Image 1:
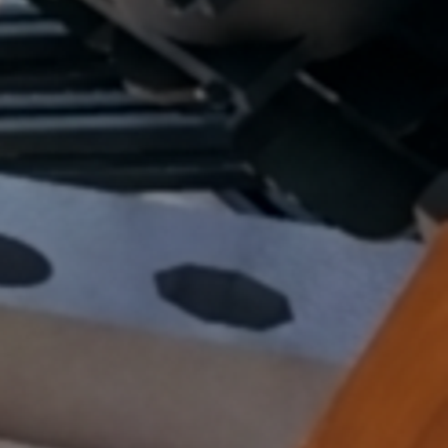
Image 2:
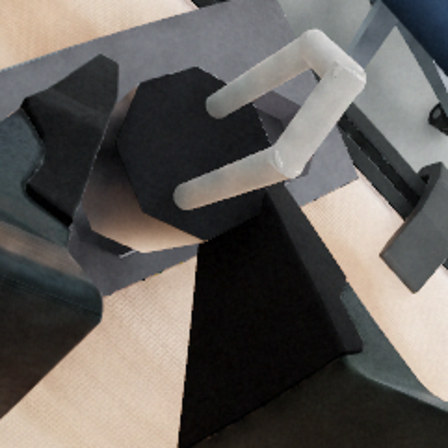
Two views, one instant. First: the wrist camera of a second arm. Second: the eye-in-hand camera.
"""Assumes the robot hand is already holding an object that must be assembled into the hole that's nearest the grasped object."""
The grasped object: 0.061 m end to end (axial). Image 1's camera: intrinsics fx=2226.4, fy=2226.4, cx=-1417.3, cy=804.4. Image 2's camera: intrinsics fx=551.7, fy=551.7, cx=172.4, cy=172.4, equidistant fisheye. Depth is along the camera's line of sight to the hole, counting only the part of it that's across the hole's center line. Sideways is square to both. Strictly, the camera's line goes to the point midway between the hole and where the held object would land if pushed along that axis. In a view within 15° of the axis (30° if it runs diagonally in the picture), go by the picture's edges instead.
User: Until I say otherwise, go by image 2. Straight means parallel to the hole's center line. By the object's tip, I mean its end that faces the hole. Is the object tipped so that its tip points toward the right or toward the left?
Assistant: Its tip points toward the left.
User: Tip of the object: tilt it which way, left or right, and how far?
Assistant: 9.1° to the right
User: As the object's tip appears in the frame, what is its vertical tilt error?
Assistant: Tip tilted down
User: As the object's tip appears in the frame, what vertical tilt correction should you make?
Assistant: Tip tilted up
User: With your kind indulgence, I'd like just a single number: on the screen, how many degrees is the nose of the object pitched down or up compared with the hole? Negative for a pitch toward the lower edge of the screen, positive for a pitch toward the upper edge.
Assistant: -1.5°
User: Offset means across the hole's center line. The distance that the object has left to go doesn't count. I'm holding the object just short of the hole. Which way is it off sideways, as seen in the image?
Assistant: Left.
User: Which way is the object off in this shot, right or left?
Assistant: It's off to the left.
